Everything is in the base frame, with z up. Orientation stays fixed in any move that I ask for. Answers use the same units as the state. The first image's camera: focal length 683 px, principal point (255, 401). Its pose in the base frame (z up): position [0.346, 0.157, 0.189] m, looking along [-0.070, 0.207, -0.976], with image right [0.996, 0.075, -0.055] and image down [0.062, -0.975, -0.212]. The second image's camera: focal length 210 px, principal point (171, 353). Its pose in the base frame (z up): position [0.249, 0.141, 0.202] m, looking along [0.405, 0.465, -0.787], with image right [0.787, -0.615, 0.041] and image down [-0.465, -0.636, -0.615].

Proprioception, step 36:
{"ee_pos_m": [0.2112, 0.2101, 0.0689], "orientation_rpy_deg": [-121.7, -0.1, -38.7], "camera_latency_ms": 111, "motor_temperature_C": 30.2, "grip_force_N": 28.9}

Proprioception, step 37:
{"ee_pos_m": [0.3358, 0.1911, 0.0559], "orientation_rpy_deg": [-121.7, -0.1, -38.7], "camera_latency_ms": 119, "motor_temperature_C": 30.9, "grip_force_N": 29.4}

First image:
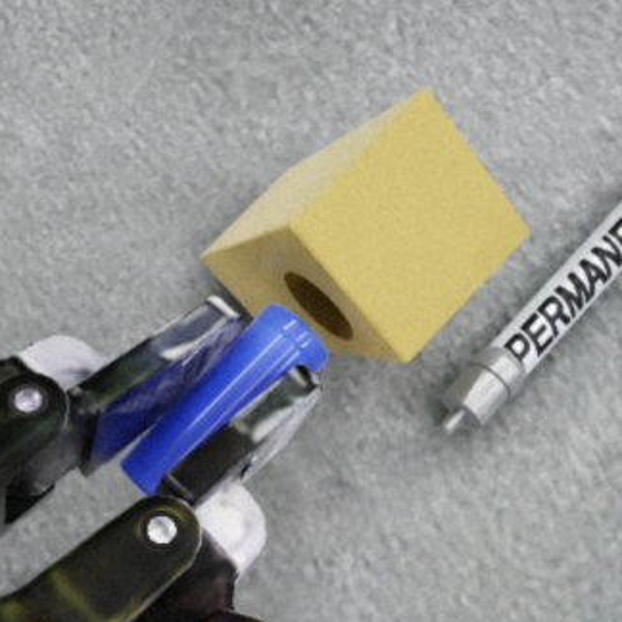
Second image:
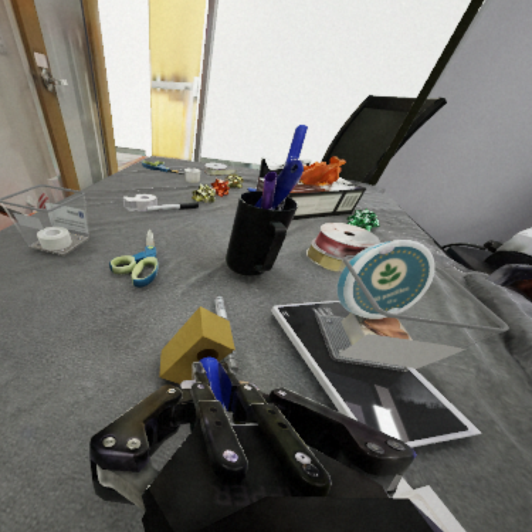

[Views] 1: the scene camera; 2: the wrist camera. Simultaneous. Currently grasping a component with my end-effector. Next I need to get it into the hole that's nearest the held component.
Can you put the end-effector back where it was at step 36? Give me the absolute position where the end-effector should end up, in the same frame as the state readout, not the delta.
[0.2112, 0.2101, 0.0689]
